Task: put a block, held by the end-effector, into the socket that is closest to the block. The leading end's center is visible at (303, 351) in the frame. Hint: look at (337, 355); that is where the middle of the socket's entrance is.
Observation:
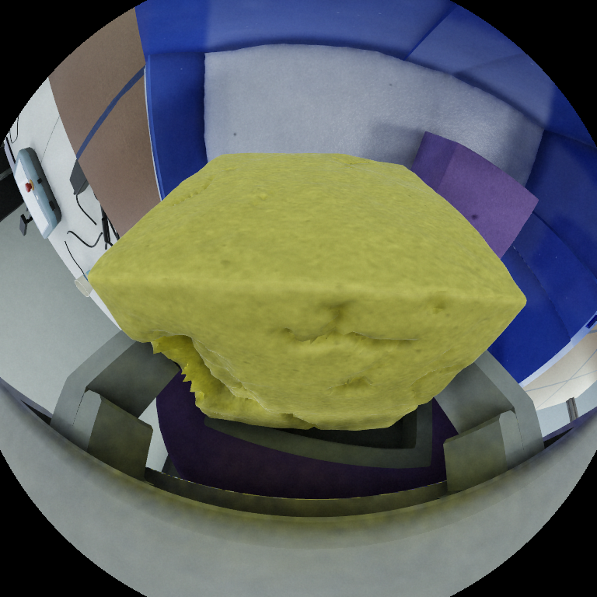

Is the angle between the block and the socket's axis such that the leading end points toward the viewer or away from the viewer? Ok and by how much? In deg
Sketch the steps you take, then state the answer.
Leading end at (303, 351)
50 mm back along its center line: (311, 231)
If it were straight, that would be at (310, 231)
The difference has a component of 0.3 px toward the viewer
At about 2.28 px/mm, that's 0.3 / 2.28 = 0.1 mm
Its tail end leans asin(0.1 / 50) = 0° that way
=> 0°

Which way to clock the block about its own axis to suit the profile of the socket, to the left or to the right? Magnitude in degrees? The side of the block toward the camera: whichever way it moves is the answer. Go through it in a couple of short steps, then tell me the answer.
Across its leading end, its midline runs from (226, 345) to (379, 353)
Matched to the socket, that would run from (230, 334) to (380, 365)
So it's rolled about 10° to the right
=> 10° left

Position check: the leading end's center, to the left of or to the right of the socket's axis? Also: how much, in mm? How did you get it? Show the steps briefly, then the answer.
Leading end at (303, 351), socket at (337, 355)
Gap along the axis ≈ 1.4 mm
Pushed straight in, it lands at (302, 353)
Its miss has a component of 34.0 px to the left
Scale that way ≈ 2.62 px/mm
Offset = 34.0 / 2.62 = 13.0 mm
=> 13.0 mm left

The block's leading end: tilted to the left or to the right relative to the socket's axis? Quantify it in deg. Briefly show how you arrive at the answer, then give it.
Leading end at (303, 351)
50 mm back along its center line: (311, 231)
If it were straight, that would be at (310, 231)
The difference has a component of 1.4 px to the right
At about 4.54 px/mm, that's 1.4 / 4.54 = 0.3 mm
Its tail end leans asin(0.3 / 50) = 0° that way
=> 0°
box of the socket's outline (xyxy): [224, 283, 415, 450]
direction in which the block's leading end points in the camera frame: [-0.02, 0.69, 0.72]
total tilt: 0°
